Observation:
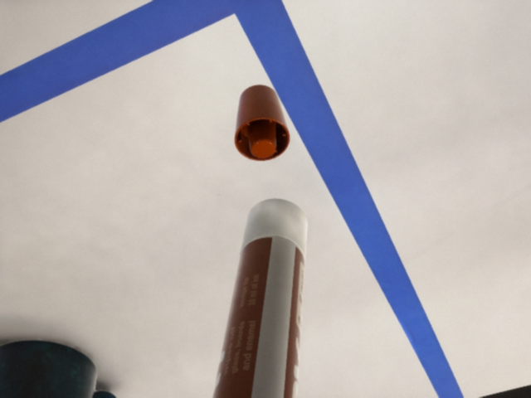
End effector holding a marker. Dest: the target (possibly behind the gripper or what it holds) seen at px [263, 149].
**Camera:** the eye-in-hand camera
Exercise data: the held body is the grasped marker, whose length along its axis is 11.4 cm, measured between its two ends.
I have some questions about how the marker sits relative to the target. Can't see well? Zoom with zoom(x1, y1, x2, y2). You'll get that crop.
zoom(100, 60, 370, 330)
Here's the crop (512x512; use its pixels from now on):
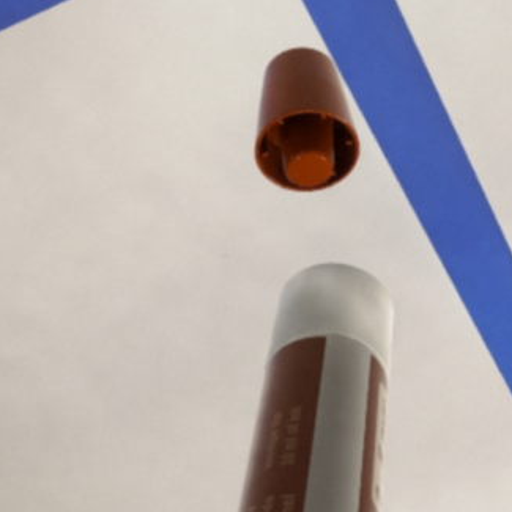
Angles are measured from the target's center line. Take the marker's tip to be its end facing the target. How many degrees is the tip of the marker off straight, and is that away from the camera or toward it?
9.5°, away from the camera
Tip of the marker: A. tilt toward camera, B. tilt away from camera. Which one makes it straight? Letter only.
A
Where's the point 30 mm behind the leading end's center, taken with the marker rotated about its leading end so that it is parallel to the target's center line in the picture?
(351, 471)
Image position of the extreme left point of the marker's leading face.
(278, 308)
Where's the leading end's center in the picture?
(335, 308)
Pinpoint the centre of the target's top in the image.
(309, 170)
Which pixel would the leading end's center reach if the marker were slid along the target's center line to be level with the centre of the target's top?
(320, 161)
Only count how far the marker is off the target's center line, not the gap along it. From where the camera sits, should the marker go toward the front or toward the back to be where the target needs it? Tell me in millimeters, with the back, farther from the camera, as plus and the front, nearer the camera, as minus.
+2.0 mm
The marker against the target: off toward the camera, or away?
toward the camera
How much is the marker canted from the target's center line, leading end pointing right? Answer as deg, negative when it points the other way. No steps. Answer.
+8.0
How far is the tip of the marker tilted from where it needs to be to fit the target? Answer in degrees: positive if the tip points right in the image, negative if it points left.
+8.0°
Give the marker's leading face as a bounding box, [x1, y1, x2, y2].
[278, 261, 393, 352]
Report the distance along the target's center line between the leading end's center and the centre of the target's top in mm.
35.6 mm
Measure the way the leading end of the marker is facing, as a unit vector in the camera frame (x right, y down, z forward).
[0.09, -0.58, 0.81]
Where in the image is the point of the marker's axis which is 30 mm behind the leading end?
(317, 449)
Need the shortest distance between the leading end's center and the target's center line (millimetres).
3.0 mm
